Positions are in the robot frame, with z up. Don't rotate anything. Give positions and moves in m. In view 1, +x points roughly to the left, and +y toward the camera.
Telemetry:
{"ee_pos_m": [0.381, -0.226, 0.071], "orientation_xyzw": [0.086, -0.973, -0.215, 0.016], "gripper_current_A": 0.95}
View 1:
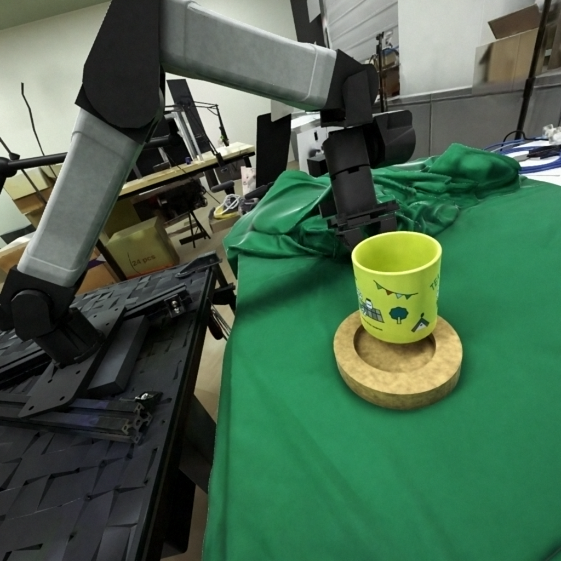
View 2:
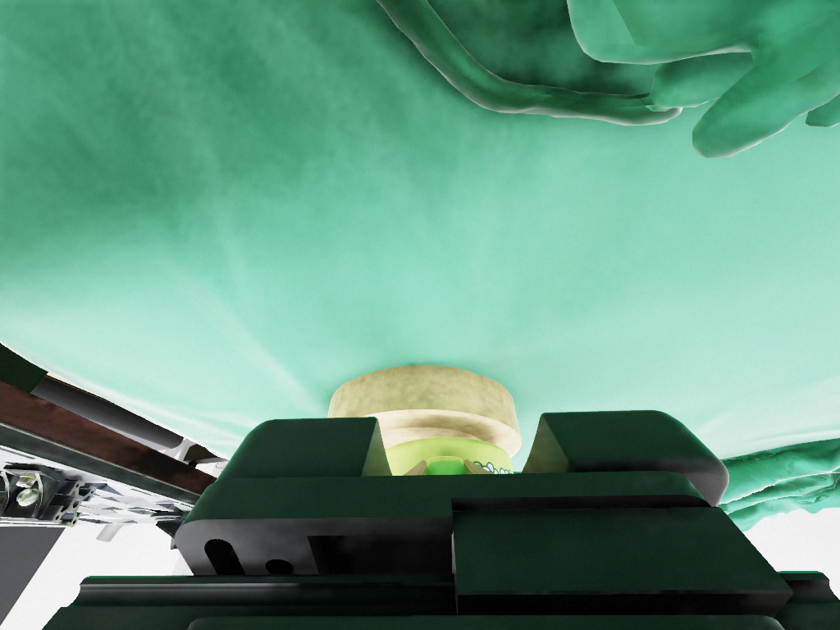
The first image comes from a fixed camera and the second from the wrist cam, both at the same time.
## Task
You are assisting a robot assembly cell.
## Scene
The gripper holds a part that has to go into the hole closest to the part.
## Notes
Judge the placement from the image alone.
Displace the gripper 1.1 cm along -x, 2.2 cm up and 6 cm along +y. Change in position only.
[-0.011, 0.060, 0.022]
